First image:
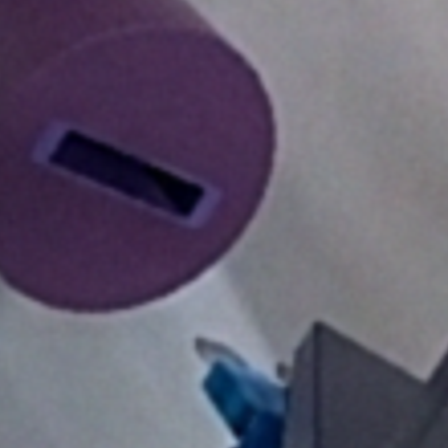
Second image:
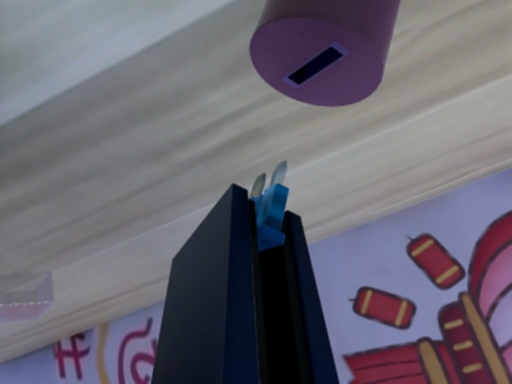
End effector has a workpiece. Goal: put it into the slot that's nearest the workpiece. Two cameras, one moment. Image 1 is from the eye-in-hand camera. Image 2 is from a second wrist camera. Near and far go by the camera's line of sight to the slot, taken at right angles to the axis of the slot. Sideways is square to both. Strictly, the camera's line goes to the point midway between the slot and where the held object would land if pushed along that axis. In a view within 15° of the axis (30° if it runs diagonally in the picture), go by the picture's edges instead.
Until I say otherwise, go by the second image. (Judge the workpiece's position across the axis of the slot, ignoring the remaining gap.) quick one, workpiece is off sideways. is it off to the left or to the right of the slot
to the left
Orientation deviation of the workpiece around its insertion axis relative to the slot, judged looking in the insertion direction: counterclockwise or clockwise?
counterclockwise
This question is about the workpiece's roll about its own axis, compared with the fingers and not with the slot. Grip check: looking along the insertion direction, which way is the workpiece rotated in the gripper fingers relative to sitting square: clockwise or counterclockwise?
Counterclockwise
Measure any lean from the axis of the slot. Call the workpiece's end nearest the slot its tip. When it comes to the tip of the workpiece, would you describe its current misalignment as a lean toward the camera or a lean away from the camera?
Away
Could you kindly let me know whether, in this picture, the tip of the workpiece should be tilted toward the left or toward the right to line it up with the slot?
The tip should be tilted toward the right.
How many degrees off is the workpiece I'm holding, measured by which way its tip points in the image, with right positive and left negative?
-2°
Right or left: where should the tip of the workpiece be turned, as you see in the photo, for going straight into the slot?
right
